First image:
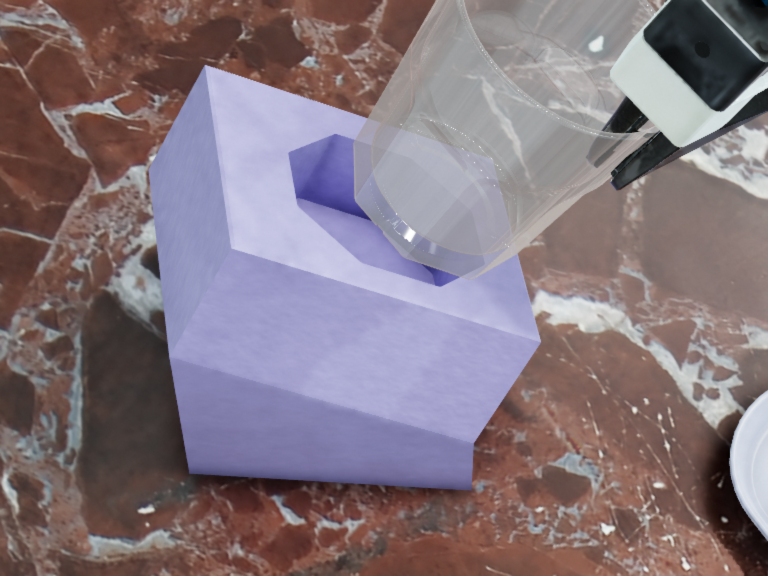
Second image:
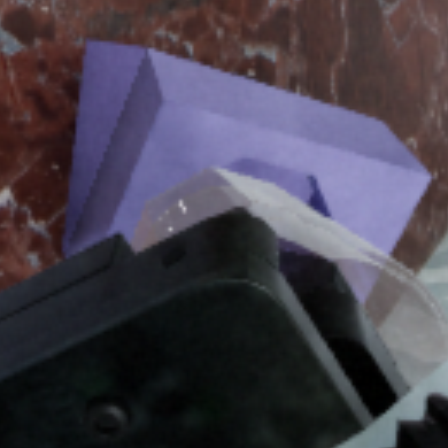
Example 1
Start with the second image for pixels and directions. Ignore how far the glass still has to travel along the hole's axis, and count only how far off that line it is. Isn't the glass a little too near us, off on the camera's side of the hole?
Yes
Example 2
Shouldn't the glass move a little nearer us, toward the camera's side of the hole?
No
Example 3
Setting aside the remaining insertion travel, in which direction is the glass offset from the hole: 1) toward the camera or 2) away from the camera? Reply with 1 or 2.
1
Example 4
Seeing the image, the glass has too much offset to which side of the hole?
The left
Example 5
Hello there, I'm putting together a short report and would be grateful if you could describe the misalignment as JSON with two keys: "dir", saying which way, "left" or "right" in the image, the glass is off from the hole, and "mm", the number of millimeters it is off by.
{"dir": "left", "mm": 11.3}
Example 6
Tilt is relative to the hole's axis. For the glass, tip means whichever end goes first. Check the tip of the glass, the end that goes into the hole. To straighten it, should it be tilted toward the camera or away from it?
Toward the camera
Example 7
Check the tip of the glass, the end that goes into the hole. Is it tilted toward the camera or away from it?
Away from it
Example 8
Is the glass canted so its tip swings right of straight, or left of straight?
Left
